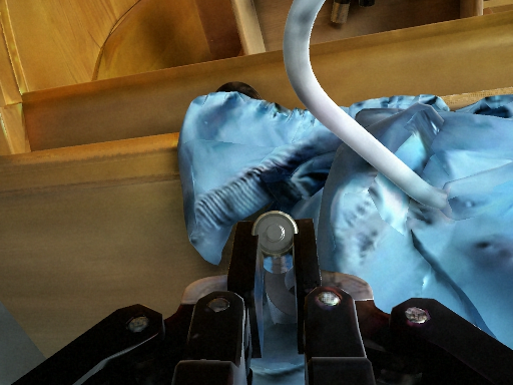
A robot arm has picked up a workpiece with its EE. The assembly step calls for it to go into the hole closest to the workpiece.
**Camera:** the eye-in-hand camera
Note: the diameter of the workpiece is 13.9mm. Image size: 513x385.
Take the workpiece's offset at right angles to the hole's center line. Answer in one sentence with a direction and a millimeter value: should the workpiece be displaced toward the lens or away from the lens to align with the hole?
It should be displaced 1.1 mm away from the lens.
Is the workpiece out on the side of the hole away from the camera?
No
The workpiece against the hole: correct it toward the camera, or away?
away
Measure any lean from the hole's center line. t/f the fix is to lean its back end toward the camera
false
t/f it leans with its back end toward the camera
true
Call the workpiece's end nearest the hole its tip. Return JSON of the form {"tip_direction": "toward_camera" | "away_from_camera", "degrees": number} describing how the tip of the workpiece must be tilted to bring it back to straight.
{"tip_direction": "toward_camera", "degrees": 14}
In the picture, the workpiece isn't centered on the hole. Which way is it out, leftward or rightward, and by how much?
Leftward, 10.0 mm
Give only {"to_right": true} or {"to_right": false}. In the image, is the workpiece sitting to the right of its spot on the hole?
{"to_right": false}
